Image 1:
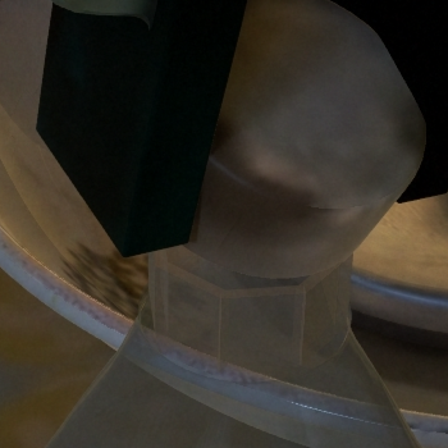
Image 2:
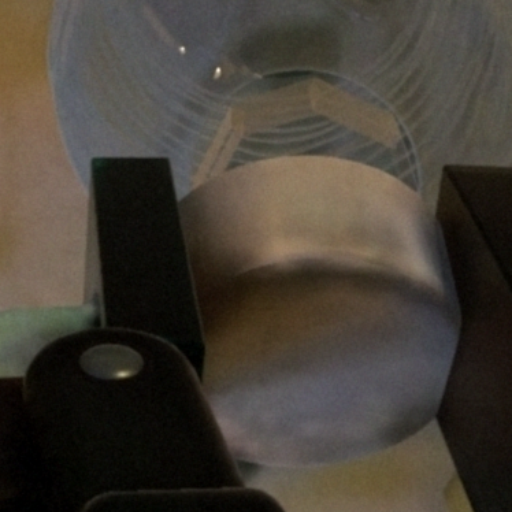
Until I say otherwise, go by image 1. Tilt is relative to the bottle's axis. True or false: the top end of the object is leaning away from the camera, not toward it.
False

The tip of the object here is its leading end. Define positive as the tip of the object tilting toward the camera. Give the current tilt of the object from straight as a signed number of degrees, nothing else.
-19

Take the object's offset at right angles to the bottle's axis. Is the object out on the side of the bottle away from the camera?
No

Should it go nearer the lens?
No

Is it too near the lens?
Yes

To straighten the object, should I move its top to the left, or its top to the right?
Top to the left

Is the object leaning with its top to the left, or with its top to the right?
Top to the right

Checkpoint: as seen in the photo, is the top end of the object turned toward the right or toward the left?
right
